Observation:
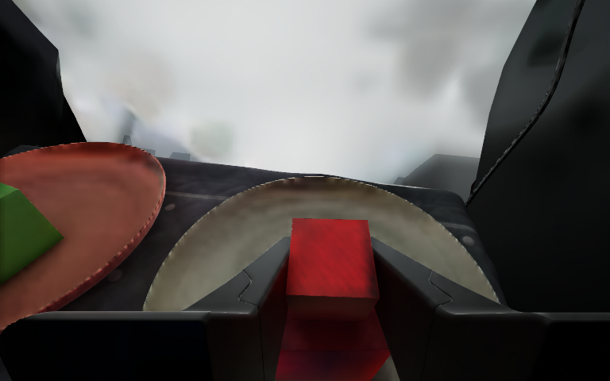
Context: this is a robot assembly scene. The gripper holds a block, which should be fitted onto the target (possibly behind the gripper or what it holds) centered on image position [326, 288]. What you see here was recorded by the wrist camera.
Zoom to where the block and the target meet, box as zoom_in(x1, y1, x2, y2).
zoom_in(230, 161, 450, 381)
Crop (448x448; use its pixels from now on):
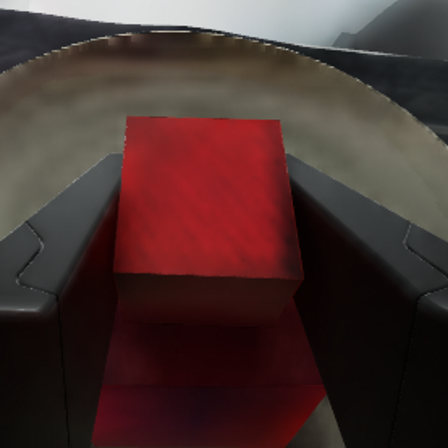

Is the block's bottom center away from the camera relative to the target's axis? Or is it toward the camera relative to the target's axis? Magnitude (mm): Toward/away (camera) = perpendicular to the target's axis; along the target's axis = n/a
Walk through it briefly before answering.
Bottom at (196, 251), target at (196, 259)
Gap along the axis ≈ 4.3 mm
Pushed straight on, it lands at (194, 260)
Its miss has a component of 1.5 px toward the camera
Scale that way ≈ 4.22 px/mm
Offset = 1.5 / 4.22 = 0.4 mm
Answer: 0.4 mm toward

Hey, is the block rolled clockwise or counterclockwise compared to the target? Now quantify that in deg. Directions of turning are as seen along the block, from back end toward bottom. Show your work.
Across its bottom, its midline runs from (128, 248) to (264, 253)
Matched to the target, that would run from (128, 251) to (264, 251)
So it's rolled about 2° clockwise
Answer: 2 deg clockwise

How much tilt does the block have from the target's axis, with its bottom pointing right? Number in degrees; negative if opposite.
0

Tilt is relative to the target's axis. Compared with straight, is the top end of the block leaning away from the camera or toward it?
Toward

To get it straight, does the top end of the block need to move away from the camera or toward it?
Away

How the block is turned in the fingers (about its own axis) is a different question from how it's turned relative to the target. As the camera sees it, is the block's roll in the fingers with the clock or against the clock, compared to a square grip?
with the clock

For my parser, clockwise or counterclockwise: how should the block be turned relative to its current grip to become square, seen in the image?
counterclockwise

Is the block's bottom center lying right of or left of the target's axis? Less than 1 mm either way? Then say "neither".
neither

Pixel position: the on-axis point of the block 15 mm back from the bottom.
(200, 223)

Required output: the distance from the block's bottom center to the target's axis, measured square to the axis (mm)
0.5
